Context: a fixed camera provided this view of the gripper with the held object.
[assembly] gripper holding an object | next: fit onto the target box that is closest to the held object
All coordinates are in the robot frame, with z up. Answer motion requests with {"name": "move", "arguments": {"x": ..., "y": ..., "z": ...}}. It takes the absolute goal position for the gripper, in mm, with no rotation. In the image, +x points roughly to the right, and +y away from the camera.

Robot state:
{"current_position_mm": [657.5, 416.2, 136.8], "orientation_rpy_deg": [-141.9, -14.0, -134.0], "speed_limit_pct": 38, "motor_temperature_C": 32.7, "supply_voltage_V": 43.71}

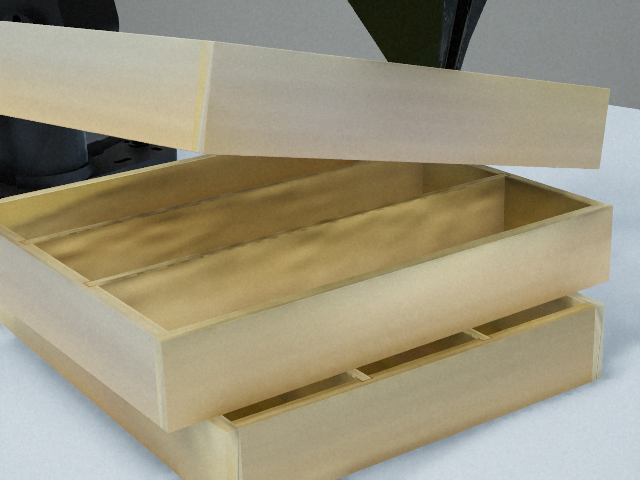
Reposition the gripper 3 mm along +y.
{"name": "move", "arguments": {"x": 657.5, "y": 419.2, "z": 136.8}}

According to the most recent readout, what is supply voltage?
43.71 V
